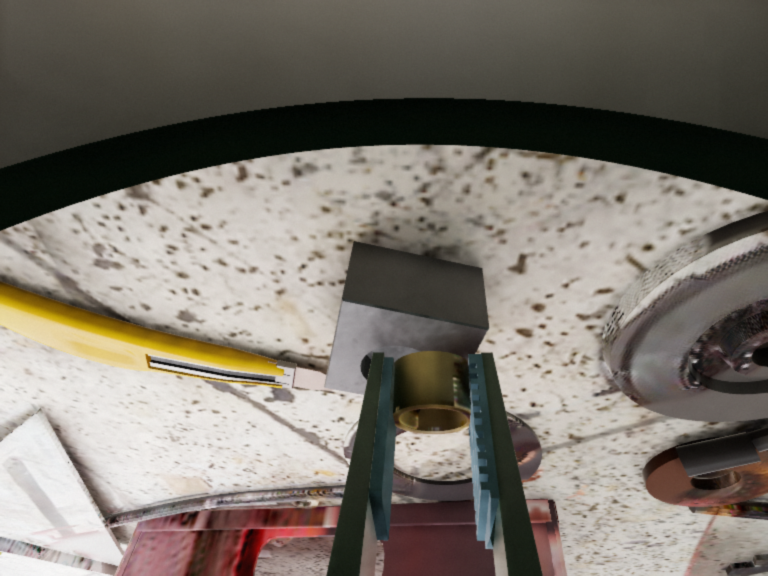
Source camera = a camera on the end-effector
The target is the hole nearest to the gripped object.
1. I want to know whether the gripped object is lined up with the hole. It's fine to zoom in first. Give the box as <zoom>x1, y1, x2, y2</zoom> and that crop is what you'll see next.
<zoom>340, 250, 610, 520</zoom>
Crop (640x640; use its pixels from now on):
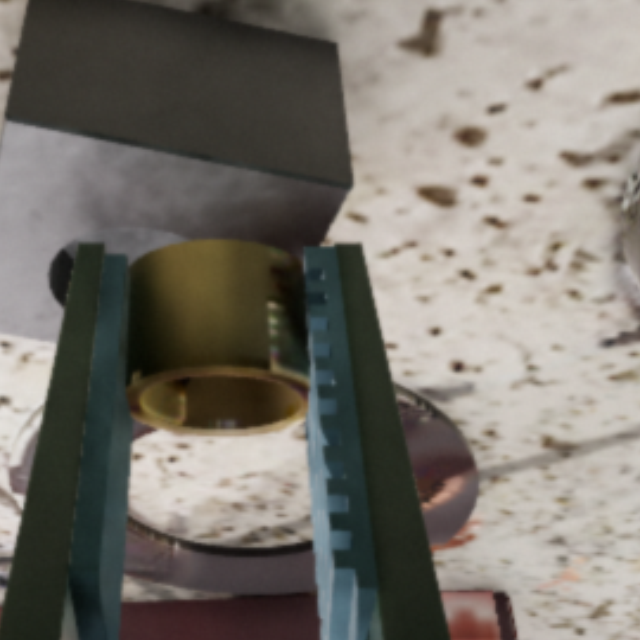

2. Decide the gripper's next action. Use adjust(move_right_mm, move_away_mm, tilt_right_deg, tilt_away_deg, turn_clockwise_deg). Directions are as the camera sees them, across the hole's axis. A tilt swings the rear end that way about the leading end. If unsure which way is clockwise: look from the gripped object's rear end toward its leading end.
adjust(-11.6, 13.5, -2, -12, 0)
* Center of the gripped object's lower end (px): [218, 283]
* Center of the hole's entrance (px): [138, 284]
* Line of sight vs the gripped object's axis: 64°
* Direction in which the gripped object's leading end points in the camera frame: [0.05, -0.81, 0.58]
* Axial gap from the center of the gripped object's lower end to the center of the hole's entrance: 9 mm
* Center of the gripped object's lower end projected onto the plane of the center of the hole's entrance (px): [218, 230]
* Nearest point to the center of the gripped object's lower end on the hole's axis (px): [134, 336]
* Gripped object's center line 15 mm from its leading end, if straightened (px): [218, 377]
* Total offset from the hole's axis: 18 mm
